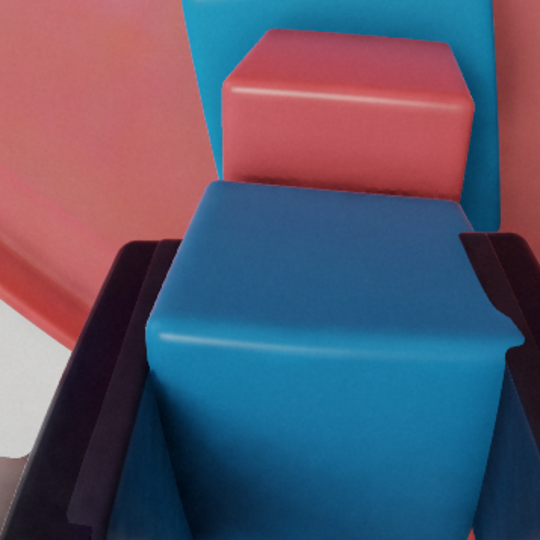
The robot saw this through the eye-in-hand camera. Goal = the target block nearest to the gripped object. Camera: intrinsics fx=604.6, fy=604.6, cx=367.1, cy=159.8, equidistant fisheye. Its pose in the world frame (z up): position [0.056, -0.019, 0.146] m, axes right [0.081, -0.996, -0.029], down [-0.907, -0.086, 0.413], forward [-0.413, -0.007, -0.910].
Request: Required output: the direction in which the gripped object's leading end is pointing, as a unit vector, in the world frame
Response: [-0.09, 0.10, -0.99]
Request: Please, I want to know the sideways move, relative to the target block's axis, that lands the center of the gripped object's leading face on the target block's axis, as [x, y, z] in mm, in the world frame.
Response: [10.4, -1.0, 0.0]
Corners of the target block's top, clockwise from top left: (218, 79), (478, 101), (442, 309), (225, 289)
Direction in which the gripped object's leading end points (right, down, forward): [-0.07, -0.33, 0.94]
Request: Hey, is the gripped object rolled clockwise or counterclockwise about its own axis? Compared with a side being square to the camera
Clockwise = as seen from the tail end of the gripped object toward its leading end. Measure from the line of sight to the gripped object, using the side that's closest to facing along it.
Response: Clockwise
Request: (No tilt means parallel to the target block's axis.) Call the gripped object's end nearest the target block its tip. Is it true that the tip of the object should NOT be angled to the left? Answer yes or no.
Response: yes
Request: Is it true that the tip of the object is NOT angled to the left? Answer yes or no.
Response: no
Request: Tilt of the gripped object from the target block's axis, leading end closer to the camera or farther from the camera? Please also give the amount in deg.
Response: Farther, 6°
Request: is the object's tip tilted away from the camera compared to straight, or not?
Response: yes
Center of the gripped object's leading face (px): (324, 296)
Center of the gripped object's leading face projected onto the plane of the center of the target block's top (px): (327, 275)
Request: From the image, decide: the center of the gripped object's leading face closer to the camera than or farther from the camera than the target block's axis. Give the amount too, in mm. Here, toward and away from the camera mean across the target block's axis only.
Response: Farther, 10.5 mm
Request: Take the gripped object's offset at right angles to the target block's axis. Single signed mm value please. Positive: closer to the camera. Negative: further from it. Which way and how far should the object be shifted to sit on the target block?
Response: 10.5
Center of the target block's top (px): (339, 204)
